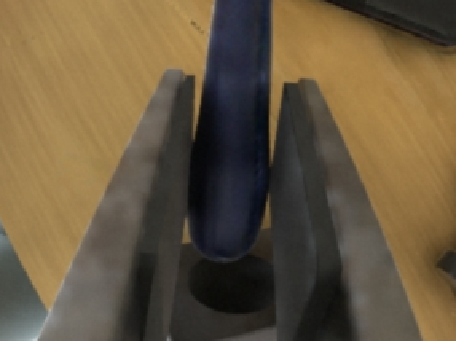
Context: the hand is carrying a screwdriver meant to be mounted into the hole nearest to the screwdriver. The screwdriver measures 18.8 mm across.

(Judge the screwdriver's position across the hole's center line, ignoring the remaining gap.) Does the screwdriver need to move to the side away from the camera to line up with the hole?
No
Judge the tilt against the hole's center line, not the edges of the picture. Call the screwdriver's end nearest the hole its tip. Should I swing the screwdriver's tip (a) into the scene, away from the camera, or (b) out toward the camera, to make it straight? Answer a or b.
a
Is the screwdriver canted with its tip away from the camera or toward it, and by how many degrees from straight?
Tip toward the camera, 6°
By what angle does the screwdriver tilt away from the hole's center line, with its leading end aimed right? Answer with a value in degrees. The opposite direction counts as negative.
-1
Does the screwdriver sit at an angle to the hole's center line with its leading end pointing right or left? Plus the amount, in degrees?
Left, 1 degree
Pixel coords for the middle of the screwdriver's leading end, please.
[221, 253]
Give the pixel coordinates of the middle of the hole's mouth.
[235, 280]
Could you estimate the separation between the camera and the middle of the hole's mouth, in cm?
10.3 cm
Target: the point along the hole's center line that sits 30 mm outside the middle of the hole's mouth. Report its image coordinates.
[244, 164]
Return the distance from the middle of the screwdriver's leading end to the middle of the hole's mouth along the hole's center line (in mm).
3 mm
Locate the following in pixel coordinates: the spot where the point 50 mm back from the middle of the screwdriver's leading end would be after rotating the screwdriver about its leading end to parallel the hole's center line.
[231, 44]
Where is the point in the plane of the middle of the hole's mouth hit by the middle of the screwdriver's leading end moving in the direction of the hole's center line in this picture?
[221, 262]
